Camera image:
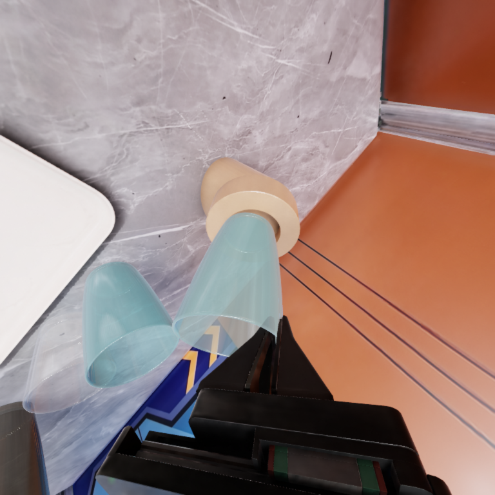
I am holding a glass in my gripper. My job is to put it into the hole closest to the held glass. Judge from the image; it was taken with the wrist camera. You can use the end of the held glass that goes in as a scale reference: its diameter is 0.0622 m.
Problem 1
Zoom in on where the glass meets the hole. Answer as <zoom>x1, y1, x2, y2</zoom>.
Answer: <zoom>170, 160, 390, 380</zoom>
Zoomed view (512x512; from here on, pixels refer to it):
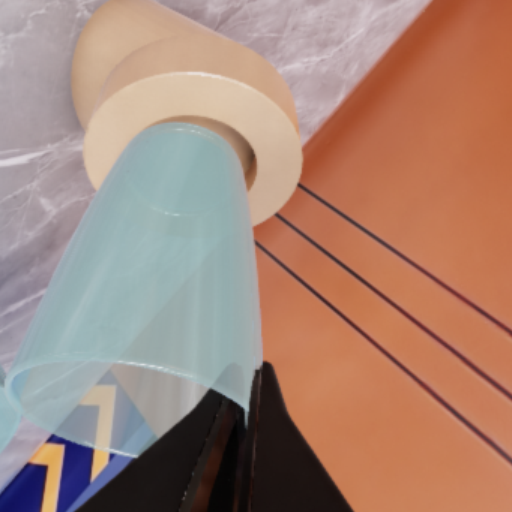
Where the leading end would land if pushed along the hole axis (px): [183, 156]
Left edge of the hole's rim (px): [125, 162]
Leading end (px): [182, 169]
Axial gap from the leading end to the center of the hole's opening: 9.4 mm
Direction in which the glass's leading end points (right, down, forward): [0.14, -0.72, 0.68]
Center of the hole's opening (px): [191, 169]
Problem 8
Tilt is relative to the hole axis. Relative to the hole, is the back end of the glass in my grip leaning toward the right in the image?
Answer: No
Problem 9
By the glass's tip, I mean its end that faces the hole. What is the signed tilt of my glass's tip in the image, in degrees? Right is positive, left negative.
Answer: 3°
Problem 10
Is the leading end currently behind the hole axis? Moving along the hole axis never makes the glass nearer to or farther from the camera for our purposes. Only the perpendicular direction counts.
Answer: No
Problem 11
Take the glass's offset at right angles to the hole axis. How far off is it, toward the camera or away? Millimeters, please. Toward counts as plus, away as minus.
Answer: +7.6 mm
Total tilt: 3°
